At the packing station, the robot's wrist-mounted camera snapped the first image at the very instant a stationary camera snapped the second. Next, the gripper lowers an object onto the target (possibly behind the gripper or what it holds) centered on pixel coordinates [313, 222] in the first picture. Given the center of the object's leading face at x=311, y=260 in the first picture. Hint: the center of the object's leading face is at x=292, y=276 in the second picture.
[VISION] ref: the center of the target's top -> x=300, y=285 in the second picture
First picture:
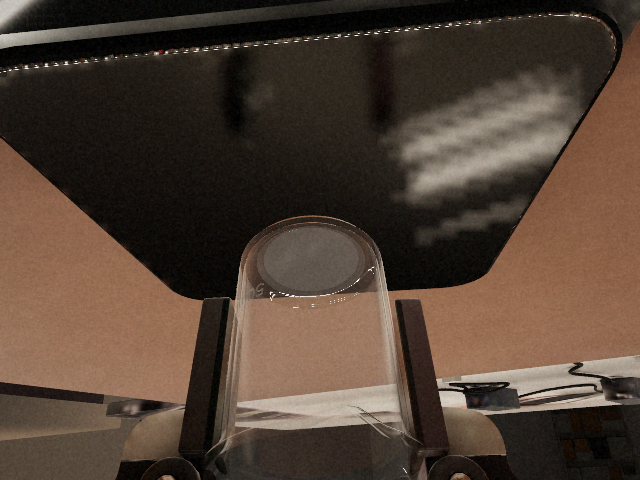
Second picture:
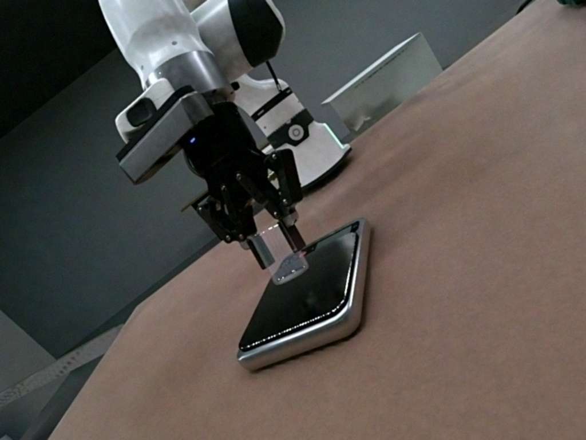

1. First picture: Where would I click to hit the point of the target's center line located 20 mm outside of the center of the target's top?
x=314, y=279
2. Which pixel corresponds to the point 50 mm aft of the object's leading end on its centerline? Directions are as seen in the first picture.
x=315, y=417
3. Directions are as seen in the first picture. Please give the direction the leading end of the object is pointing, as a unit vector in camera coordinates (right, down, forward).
[-0.03, -0.71, 0.70]
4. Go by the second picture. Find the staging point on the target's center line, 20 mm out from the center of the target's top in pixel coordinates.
x=289, y=272
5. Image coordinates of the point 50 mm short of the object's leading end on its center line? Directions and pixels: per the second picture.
x=272, y=237
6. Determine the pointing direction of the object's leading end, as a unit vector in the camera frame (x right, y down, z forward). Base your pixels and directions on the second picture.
[0.46, 0.89, -0.02]
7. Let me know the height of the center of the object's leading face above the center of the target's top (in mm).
14.0 mm
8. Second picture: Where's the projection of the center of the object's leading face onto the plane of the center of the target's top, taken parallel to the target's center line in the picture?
x=299, y=285
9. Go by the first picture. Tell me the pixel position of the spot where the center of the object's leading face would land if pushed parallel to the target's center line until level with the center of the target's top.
x=310, y=221
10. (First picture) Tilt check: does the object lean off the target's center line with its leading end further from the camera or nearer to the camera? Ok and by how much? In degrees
Further, 18 degrees
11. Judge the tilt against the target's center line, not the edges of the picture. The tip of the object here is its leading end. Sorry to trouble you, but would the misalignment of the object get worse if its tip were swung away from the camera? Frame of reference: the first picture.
Yes
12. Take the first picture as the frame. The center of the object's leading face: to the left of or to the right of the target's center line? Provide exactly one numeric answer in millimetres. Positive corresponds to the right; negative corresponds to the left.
-0.9
